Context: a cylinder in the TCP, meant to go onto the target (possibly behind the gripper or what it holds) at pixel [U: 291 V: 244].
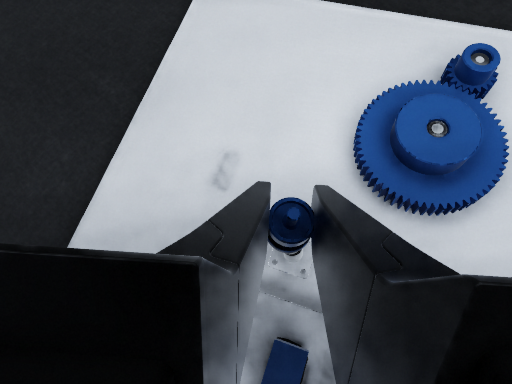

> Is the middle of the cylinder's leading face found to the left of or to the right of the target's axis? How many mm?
0.3 mm left
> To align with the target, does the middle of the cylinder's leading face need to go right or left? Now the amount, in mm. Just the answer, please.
0.3 mm right
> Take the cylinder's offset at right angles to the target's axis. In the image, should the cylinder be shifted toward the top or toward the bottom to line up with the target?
Toward the top
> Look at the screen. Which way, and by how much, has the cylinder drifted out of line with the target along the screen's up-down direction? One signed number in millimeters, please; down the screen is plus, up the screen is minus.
+1.9 mm
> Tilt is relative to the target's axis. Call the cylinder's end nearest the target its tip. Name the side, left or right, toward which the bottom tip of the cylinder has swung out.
left
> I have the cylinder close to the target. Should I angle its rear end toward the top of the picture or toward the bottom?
Top
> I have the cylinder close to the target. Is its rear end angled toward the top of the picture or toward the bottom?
Bottom
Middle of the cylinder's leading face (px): x=287, y=230
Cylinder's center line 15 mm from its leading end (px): x=291, y=219
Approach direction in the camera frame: [0.12, 0.35, 0.93]
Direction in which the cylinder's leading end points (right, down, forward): [0.01, 0.29, 0.96]
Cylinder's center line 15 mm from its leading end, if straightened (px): x=285, y=216
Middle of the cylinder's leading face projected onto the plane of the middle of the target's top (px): x=291, y=249
